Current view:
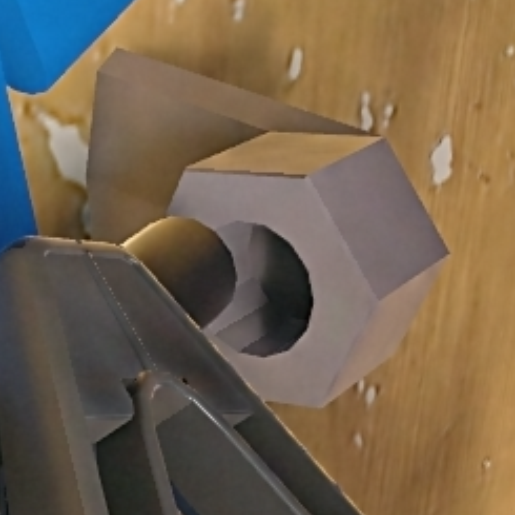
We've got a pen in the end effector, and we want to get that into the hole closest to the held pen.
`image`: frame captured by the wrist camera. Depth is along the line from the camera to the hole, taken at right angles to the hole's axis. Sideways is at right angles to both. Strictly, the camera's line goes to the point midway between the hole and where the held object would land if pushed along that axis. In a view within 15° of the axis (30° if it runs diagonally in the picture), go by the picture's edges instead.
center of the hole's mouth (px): [250, 290]
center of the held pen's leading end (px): [188, 267]
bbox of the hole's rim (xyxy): [191, 222, 313, 355]
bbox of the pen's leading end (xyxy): [137, 213, 241, 319]
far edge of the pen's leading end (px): [147, 291]
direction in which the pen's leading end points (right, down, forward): [0.38, -0.37, 0.85]
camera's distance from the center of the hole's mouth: 16.4 cm
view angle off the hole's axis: 35°
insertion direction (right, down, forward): [0.52, -0.32, 0.79]
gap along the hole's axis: 12 mm
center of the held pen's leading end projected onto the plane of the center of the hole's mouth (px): [252, 234]

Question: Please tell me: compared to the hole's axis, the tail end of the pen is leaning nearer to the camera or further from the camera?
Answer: nearer

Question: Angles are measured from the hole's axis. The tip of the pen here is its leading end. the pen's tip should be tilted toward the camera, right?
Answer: yes

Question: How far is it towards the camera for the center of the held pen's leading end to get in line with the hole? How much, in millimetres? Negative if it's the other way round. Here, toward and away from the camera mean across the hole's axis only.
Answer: -4

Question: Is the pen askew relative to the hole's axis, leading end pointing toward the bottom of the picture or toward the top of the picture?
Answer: up

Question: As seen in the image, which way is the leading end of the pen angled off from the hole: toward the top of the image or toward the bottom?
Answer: top
